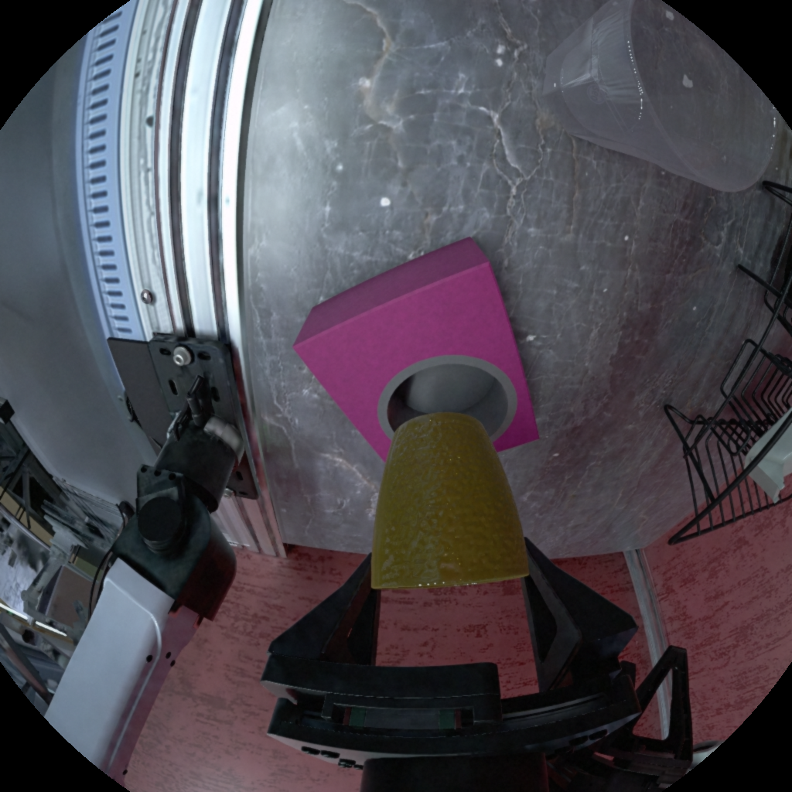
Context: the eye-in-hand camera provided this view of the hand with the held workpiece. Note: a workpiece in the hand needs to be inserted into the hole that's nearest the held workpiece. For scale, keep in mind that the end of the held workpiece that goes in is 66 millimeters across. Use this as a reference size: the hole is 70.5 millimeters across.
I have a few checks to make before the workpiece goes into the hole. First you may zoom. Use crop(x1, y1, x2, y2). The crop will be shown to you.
crop(290, 260, 660, 630)
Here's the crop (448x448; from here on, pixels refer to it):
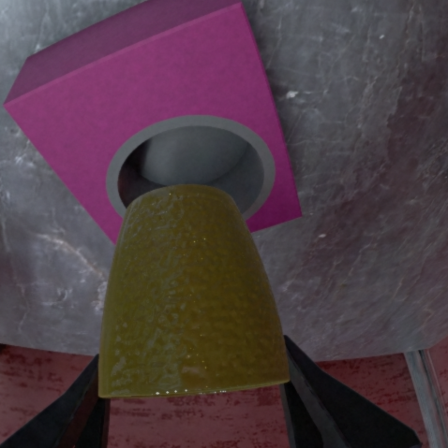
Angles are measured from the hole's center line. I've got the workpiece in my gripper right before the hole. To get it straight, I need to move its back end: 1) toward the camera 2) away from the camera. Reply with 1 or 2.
1
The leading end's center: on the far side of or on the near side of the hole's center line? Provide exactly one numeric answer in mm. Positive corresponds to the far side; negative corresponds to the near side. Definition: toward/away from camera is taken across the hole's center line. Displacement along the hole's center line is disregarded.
0.6
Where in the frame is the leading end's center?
(180, 211)
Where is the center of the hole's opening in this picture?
(191, 186)
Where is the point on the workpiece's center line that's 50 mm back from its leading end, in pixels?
(189, 321)
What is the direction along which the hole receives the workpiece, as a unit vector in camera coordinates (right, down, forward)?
[0.02, -0.66, 0.75]
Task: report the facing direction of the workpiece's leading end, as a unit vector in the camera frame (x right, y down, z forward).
[-0.02, -0.82, 0.57]
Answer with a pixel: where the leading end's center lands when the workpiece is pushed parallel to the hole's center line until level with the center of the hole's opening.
(178, 188)
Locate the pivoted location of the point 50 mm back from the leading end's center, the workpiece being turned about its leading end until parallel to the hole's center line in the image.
(188, 310)
